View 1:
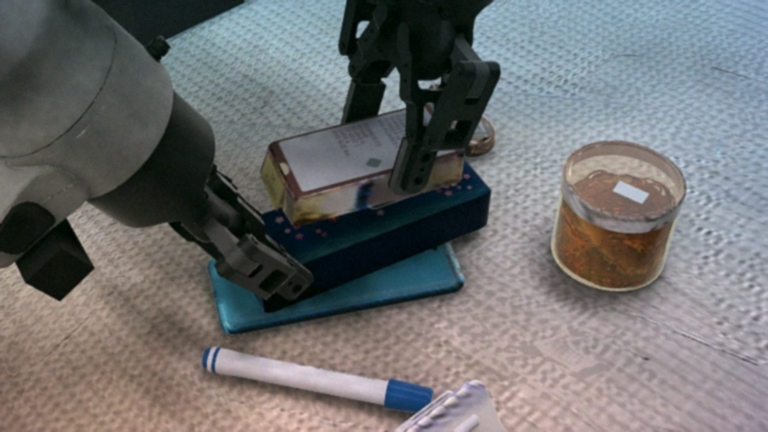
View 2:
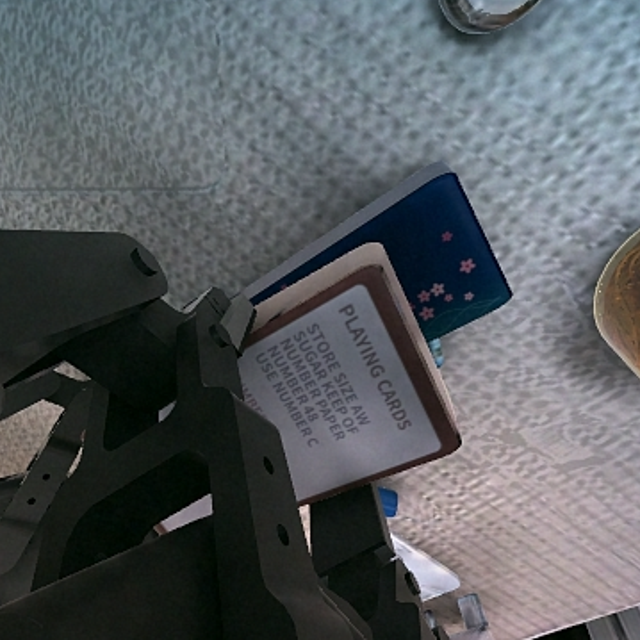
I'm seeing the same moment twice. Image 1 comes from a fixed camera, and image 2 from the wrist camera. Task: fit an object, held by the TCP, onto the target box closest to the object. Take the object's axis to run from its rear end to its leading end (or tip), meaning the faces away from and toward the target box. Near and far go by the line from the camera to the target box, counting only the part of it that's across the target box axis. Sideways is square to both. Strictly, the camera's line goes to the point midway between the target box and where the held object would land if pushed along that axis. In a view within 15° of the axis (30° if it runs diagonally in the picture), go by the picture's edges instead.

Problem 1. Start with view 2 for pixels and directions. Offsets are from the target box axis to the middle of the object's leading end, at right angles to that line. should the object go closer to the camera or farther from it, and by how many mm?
closer to the camera, 2.4 mm
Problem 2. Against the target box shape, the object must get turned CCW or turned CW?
CCW
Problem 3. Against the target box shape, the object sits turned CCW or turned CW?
CW
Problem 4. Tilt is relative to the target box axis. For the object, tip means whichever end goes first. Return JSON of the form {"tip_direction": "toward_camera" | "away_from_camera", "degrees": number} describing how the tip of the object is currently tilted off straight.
{"tip_direction": "away_from_camera", "degrees": 4}
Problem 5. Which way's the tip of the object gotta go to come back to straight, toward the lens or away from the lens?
Toward
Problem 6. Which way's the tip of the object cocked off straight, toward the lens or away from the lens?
Away
